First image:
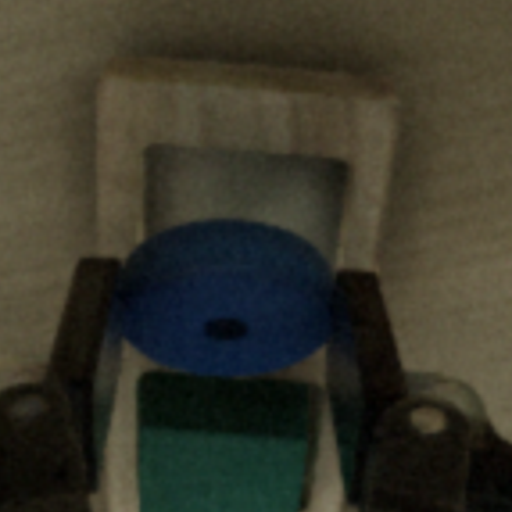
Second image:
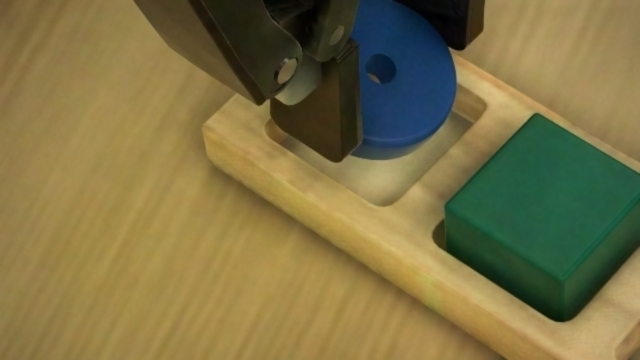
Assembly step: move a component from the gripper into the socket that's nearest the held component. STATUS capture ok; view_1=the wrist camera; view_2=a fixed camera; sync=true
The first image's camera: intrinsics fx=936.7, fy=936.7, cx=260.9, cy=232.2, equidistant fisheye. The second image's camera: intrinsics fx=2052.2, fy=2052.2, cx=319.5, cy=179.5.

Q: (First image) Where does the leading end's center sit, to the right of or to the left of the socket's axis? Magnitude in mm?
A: 2 mm left

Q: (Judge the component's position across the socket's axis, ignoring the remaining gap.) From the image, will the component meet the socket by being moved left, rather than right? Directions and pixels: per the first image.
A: No

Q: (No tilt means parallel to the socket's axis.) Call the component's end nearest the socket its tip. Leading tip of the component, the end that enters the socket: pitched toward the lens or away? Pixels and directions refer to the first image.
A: Toward the lens

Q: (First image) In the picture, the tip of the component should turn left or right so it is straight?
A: right
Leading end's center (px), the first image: [226, 278]
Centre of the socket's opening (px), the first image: [239, 245]
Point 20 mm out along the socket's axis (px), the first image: [233, 303]
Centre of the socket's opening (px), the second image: [374, 117]
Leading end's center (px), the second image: [366, 87]
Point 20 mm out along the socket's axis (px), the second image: [370, 62]
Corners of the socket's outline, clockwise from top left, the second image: [257, 130], [365, 28], [492, 104], [384, 212]
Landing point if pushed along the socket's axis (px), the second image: [369, 121]
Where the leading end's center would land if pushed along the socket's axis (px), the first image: [231, 244]

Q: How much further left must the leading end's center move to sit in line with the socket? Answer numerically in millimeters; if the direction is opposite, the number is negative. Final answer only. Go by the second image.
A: -1
